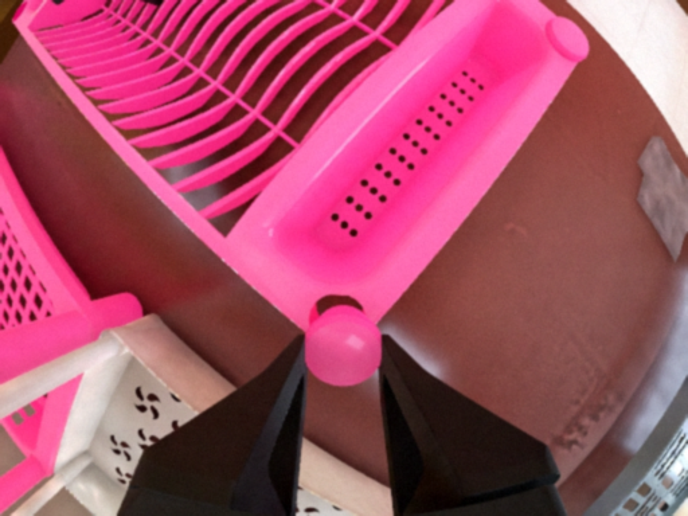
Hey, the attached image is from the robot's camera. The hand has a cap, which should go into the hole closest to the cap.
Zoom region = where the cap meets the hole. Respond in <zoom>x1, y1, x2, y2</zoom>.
<zoom>280, 280, 420, 420</zoom>
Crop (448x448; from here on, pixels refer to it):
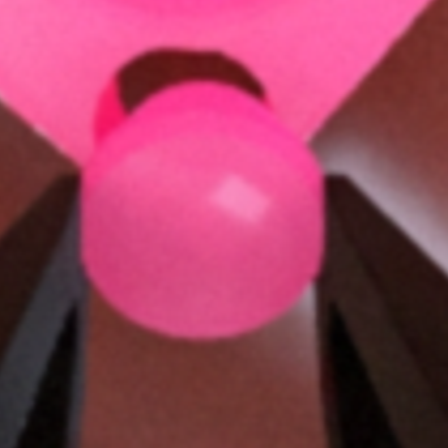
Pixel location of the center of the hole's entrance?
[184, 132]
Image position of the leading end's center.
[201, 160]
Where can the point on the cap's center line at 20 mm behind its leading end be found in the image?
[202, 242]
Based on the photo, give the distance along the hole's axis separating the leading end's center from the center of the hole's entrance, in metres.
0.003 m
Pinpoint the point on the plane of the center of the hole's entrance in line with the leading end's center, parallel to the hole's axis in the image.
[202, 153]
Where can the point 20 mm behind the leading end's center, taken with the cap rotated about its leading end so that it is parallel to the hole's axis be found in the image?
[199, 212]
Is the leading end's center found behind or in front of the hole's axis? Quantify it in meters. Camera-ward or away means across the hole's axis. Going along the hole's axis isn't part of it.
behind, 0.003 m
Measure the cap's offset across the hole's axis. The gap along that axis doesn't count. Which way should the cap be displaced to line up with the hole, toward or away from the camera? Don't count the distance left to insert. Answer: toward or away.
toward
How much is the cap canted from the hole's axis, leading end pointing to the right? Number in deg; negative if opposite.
-1.8
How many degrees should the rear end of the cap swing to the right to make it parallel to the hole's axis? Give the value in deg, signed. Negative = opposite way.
-1.8
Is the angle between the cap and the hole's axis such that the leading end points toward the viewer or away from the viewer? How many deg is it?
toward, 10.8°
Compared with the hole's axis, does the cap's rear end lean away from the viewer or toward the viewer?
away
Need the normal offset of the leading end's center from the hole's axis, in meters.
0.004 m
